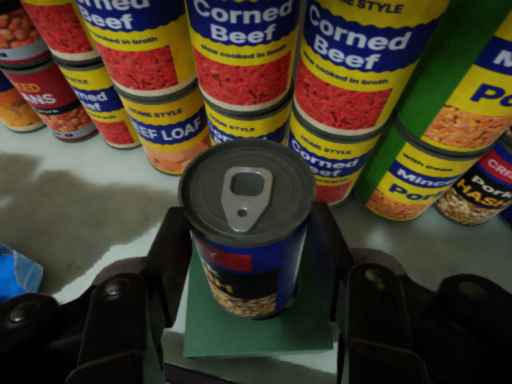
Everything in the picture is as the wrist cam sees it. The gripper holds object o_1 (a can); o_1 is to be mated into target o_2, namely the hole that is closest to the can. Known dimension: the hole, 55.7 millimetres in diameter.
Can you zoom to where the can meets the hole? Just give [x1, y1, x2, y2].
[110, 150, 340, 380]
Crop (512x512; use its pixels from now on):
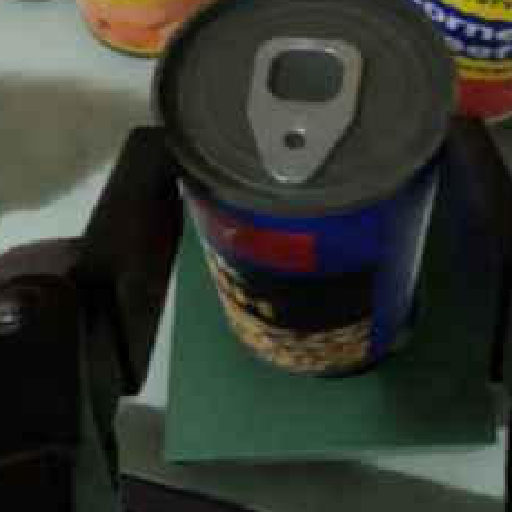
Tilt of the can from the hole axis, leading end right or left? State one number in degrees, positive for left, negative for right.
0
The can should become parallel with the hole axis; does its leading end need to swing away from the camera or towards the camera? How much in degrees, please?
Away, 8°
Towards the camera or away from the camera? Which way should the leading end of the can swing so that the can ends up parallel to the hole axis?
Away
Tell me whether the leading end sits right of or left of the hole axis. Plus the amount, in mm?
Left, 4.1 mm
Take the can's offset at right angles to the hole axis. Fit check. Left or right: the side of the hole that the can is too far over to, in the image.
Left
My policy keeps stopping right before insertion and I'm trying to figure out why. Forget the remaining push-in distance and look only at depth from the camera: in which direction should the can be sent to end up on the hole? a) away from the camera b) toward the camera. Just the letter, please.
a
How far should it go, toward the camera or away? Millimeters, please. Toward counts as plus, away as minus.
-3.7 mm
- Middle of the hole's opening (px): x=331, y=276
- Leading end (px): x=317, y=274
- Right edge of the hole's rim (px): x=427, y=272
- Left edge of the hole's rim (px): x=236, y=280
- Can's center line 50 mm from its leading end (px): x=311, y=173
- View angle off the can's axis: 24°
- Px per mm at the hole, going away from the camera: 3.4
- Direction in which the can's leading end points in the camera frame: [0.02, 0.63, 0.77]
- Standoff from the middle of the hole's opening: 15.1 mm
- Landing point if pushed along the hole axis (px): x=318, y=289
